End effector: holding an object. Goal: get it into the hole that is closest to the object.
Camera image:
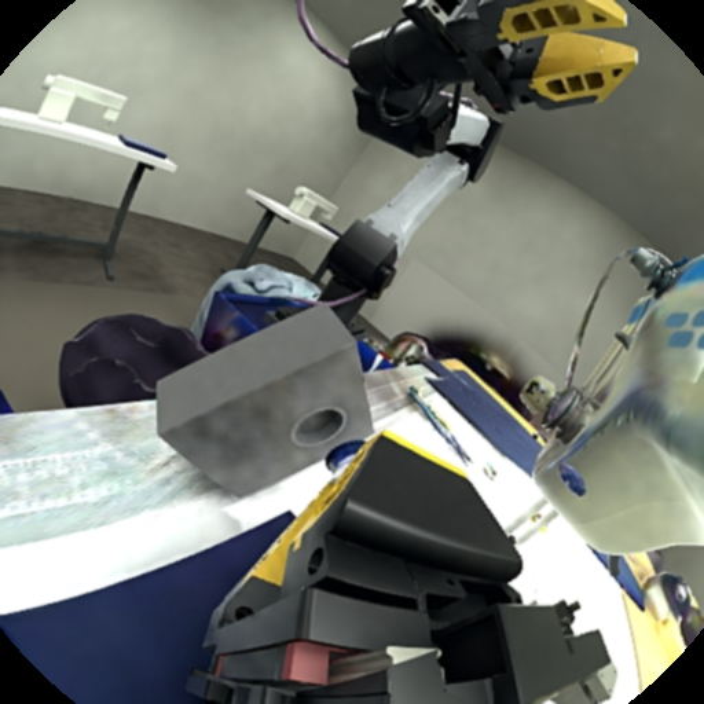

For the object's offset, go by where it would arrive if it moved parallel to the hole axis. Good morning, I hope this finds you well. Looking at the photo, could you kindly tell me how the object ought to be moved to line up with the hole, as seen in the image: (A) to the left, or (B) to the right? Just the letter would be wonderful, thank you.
A

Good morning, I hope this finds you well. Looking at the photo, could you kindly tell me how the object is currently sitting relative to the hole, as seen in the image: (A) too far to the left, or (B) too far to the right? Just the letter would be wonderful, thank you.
B

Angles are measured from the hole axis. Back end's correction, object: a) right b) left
a

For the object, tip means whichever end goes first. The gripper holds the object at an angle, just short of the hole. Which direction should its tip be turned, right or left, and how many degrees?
Left, 7 degrees

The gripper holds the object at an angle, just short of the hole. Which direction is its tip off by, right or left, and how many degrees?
Right, 7 degrees

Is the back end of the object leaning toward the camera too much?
Yes

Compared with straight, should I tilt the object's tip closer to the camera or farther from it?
Closer to the camera.

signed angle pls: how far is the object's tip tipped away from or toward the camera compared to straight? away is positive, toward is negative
+7°
